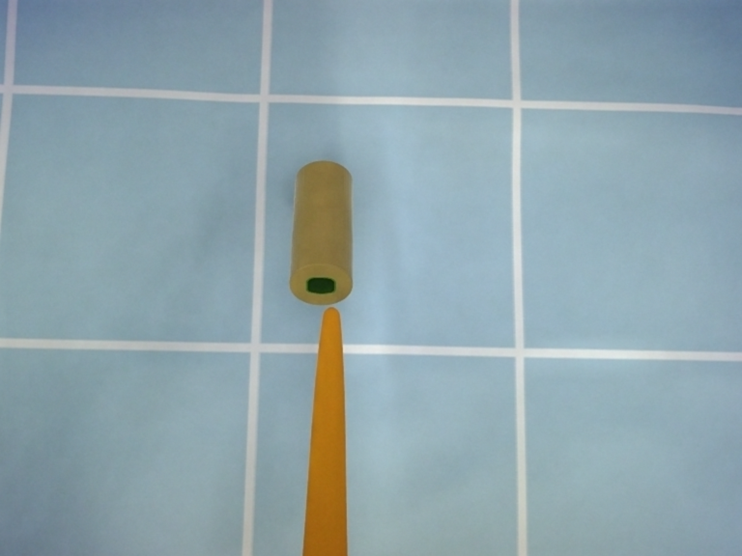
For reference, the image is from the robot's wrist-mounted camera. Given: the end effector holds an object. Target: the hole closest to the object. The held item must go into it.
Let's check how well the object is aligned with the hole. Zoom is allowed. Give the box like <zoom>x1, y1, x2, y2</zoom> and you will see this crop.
<zoom>240, 230, 410, 400</zoom>
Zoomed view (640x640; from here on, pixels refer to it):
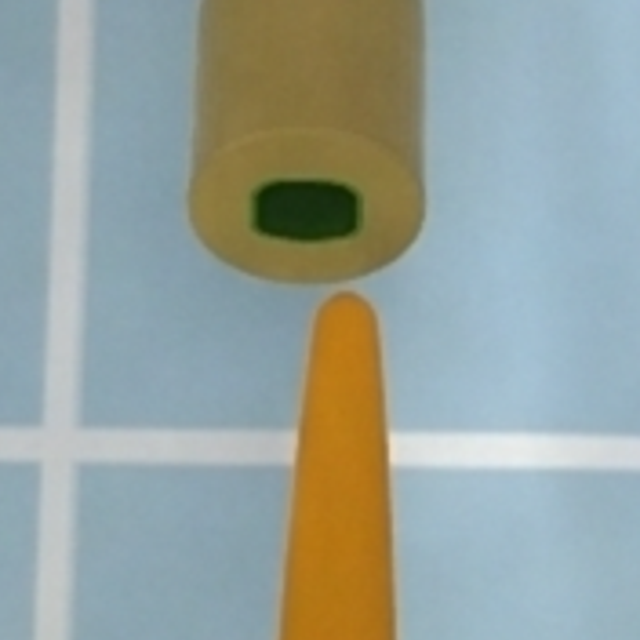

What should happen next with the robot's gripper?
Move the object 2.8 mm left and 2.1 mm away from the camera. Then push it straight in.
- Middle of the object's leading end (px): (346, 296)
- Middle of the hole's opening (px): (306, 212)
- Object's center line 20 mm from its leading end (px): (339, 557)
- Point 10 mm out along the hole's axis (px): (303, 330)
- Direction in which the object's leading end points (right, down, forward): [-0.01, -0.77, 0.63]

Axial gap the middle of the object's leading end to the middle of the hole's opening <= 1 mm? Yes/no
No
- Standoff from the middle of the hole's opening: 8.7 mm
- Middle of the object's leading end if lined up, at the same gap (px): (303, 315)
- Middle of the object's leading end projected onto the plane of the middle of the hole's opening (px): (348, 192)
